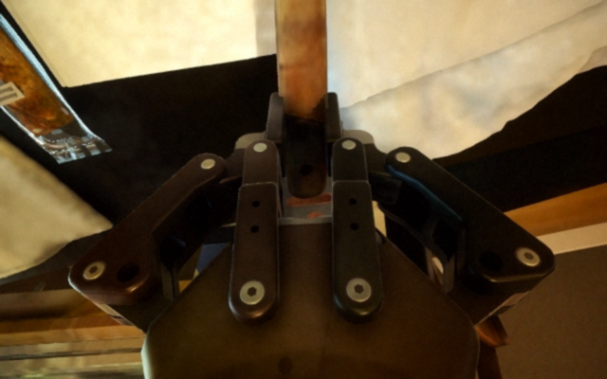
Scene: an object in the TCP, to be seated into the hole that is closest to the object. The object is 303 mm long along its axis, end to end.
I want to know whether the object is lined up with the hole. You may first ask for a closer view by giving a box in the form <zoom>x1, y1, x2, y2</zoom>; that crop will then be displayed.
<zoom>210, 70, 400, 260</zoom>
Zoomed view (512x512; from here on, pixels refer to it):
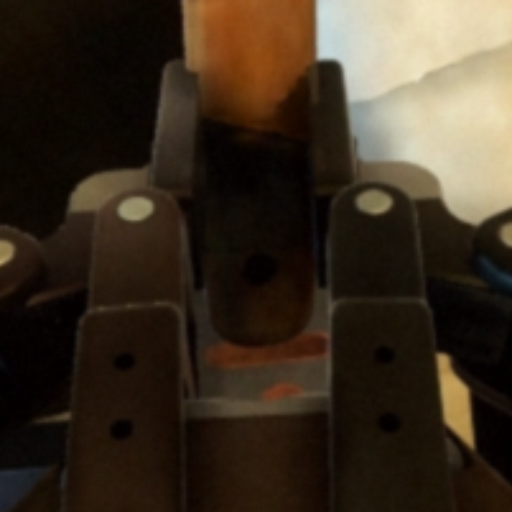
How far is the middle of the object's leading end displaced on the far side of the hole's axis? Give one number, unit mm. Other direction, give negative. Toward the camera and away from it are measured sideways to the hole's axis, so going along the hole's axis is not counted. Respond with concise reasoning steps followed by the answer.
Leading end at (261, 337), hole at (273, 348)
Gap along the axis ≈ 1.4 mm
Pushed straight in, it lands at (261, 342)
Its miss has a component of 6.6 px to the far side
Scale that way ≈ 3.02 px/mm
Offset = 6.6 / 3.02 = 2.2 mm
=> 2.2
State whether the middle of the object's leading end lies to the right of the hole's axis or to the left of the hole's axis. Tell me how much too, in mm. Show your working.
Leading end at (261, 337), hole at (273, 348)
Gap along the axis ≈ 1.4 mm
Pushed straight in, it lands at (261, 342)
Its miss has a component of 11.8 px left
Scale that way ≈ 4.56 px/mm
Offset = 11.8 / 4.56 = 2.6 mm
=> Left, 2.6 mm
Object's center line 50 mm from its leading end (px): (252, 125)
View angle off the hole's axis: 49°
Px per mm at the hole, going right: 4.6
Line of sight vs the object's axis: 51°
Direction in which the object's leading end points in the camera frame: [0.04, 0.78, 0.62]
